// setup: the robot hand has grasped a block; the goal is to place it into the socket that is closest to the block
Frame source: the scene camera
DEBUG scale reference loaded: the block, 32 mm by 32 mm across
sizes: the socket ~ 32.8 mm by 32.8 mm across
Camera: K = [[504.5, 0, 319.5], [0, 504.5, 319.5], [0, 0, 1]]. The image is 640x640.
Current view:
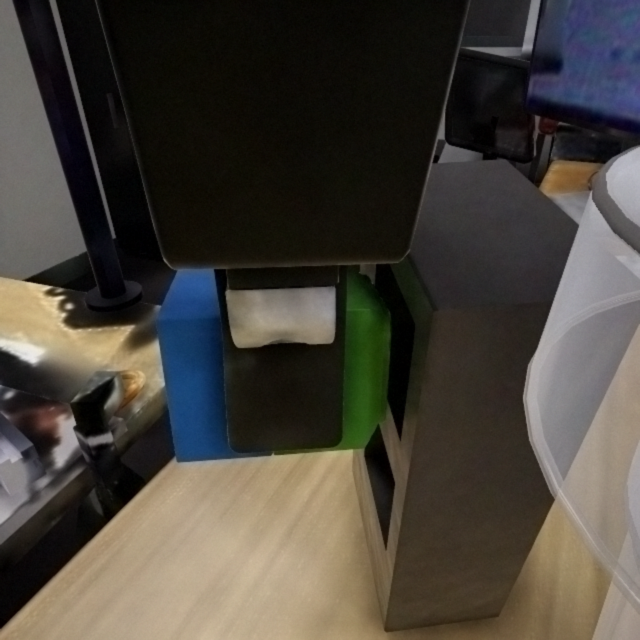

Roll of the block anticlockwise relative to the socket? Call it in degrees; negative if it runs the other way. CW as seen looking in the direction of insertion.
+14

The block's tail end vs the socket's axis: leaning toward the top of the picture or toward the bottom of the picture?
Up

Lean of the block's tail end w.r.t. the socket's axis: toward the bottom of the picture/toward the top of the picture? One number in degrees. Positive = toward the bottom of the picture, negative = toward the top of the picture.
-2

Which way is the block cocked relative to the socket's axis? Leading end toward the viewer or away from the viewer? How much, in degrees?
1° away

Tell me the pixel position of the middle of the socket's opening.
[388, 337]

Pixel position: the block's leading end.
[375, 345]

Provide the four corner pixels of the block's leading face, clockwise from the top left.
[366, 269], [393, 314], [385, 430], [362, 367]

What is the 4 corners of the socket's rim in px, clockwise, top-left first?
[377, 237], [415, 325], [400, 442], [371, 345]

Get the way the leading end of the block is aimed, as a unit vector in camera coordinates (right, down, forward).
[0.99, -0.05, 0.10]

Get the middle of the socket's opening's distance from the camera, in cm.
11.4 cm

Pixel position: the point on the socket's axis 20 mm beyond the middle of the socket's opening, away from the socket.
[299, 345]

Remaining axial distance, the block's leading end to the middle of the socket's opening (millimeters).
3.0 mm

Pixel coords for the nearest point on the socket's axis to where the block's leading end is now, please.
[375, 338]

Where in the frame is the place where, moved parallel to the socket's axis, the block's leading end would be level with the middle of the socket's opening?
[388, 344]

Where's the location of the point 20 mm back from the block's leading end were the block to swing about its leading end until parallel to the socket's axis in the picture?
[286, 353]
